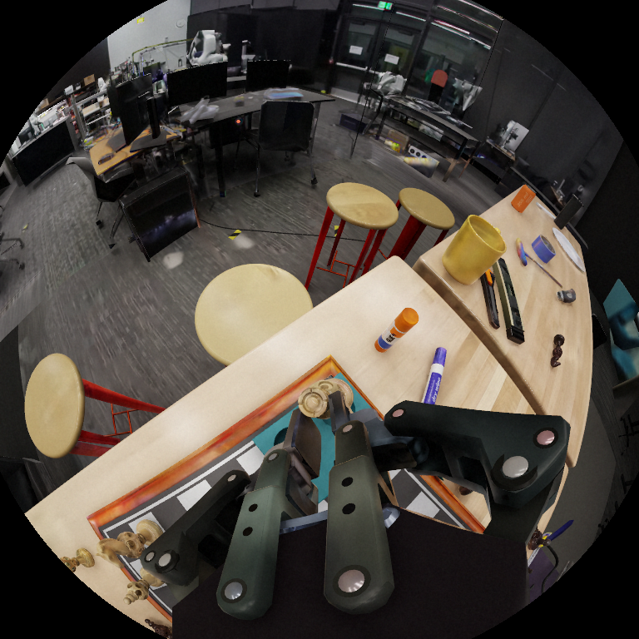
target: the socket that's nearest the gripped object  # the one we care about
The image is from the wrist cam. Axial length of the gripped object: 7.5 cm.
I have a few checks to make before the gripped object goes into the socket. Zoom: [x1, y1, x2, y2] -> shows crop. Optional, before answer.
[280, 330, 420, 470]
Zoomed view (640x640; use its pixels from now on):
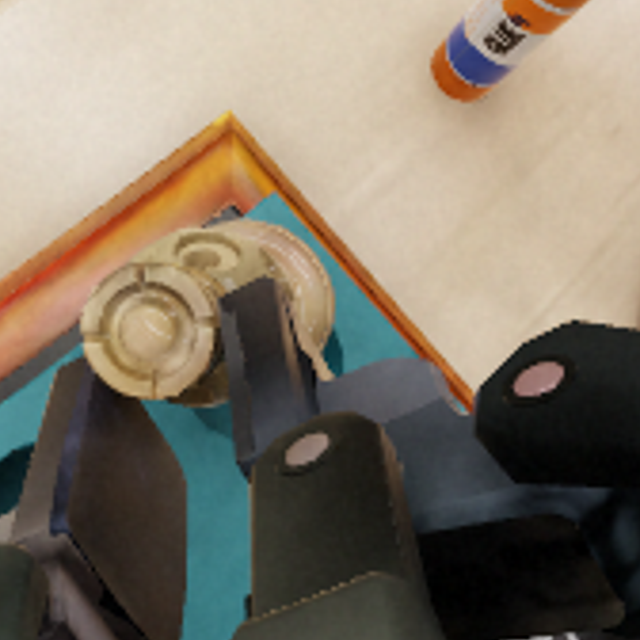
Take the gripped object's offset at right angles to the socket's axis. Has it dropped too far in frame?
No
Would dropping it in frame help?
Yes
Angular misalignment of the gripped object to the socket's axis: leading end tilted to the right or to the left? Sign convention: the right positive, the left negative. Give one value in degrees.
21
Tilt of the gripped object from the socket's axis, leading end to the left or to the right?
right
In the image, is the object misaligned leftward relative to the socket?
Yes
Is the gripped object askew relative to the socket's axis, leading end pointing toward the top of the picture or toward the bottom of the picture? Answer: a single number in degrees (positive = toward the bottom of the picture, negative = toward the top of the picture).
-11
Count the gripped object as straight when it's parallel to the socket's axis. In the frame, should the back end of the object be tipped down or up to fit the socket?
up
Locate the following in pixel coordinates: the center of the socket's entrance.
[261, 361]
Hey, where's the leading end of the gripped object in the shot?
[248, 305]
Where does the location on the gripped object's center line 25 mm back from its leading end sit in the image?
[223, 310]
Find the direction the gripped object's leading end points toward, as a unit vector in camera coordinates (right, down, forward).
[0.21, 0.28, 0.94]
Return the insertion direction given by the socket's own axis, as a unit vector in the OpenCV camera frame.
[-0.16, 0.47, 0.87]
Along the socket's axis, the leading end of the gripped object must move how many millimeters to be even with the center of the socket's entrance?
Can't tell exactly at this size: roughly 2 to 24 mm. A closer look would help.
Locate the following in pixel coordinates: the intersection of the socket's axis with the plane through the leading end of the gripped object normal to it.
[290, 346]
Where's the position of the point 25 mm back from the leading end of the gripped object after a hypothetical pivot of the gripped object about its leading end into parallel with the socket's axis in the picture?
[284, 277]
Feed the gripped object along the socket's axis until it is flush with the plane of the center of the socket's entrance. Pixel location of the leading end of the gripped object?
[223, 324]
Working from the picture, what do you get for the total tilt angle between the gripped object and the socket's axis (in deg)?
25°
